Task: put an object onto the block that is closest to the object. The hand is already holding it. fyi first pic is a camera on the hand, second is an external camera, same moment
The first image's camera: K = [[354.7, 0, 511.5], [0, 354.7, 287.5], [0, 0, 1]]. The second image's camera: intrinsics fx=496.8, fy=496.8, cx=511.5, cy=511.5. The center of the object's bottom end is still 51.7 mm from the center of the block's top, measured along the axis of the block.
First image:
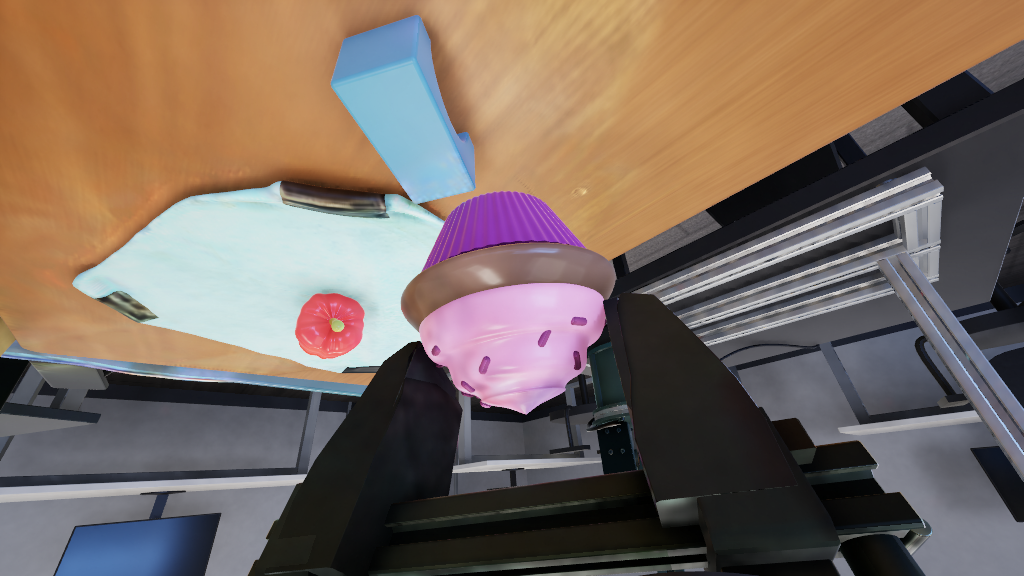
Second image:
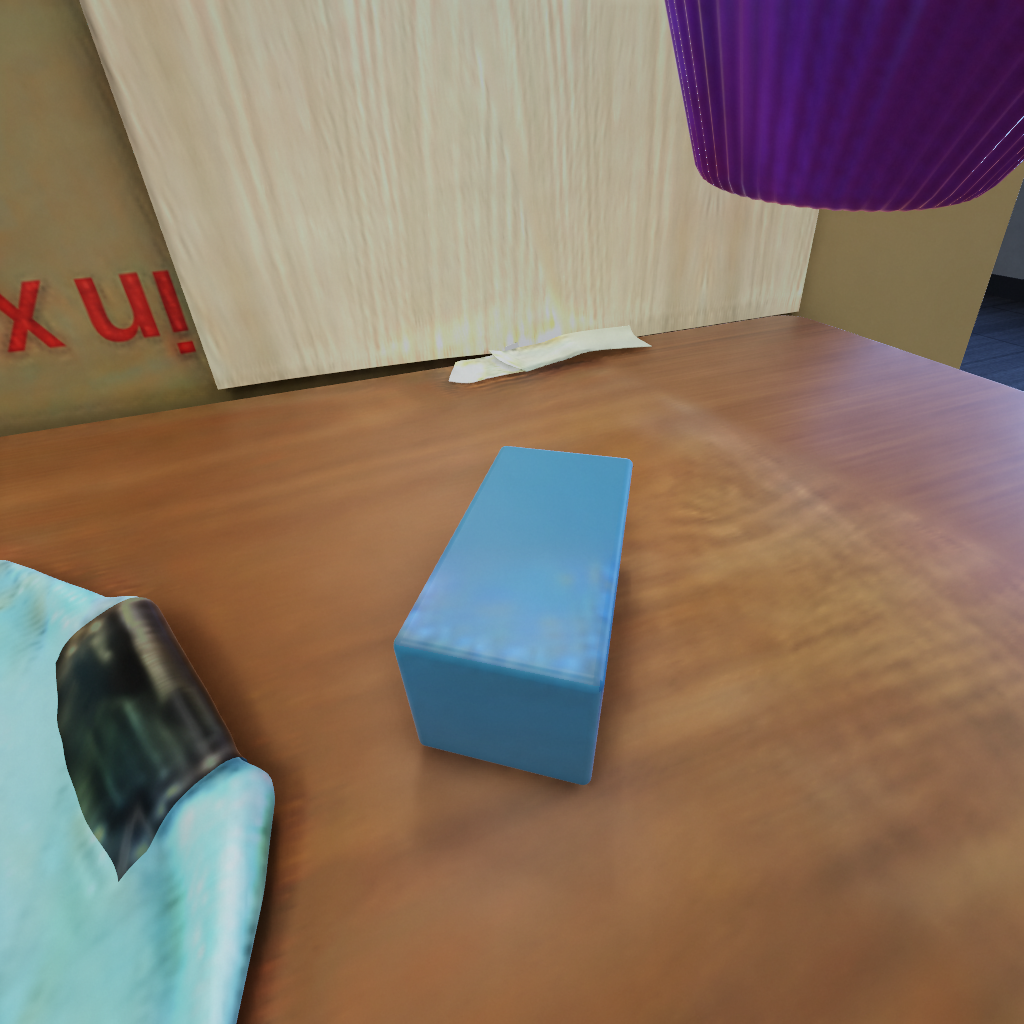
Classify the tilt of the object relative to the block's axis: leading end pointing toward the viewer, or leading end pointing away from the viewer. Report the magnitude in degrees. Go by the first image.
Toward, 5 deg

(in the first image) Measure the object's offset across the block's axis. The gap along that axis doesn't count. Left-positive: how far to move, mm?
27 mm

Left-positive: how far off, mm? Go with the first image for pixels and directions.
-27 mm

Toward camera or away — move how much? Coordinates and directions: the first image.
20 mm away from the camera.

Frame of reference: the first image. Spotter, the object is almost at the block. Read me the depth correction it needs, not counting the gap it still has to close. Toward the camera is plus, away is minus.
-20 mm

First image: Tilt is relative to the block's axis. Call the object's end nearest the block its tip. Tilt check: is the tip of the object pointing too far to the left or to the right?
left

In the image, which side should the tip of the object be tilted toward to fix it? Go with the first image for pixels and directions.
Right
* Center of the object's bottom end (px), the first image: (498, 222)
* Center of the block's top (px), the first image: (414, 147)
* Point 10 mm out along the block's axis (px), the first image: (413, 165)
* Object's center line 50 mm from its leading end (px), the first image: (524, 404)
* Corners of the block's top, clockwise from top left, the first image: (327, 85), (414, 58), (476, 191), (414, 206)
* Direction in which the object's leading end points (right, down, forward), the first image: [-0.14, -0.91, 0.38]
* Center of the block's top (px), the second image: (537, 529)
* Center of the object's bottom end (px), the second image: (828, 182)
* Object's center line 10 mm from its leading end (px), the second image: (869, 66)
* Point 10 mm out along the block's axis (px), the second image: (537, 483)
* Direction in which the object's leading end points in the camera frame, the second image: [0.02, 0.72, 0.70]
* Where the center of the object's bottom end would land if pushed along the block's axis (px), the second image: (726, 529)
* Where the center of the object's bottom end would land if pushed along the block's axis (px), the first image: (490, 107)
